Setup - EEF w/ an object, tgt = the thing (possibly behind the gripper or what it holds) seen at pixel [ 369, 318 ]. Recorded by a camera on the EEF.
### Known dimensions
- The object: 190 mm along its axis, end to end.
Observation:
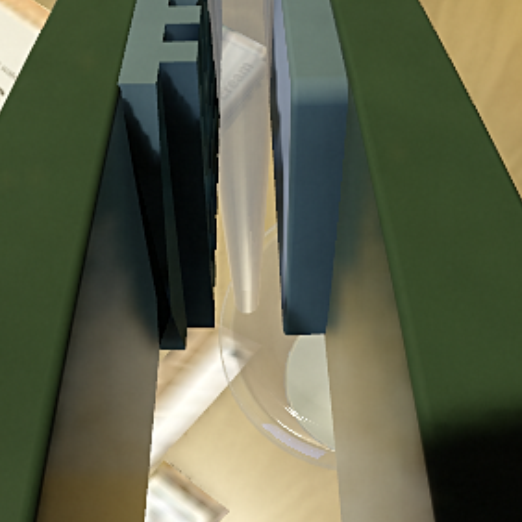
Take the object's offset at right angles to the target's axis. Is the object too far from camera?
Yes

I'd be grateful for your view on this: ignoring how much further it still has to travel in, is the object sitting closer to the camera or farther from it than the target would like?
farther

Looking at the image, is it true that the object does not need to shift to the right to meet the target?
No

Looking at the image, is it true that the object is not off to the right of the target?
Yes

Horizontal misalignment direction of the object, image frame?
left

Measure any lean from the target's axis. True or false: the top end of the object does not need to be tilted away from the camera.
False

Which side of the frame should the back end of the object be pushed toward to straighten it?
Left

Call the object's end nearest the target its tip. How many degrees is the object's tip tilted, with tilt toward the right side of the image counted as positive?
-5.7°
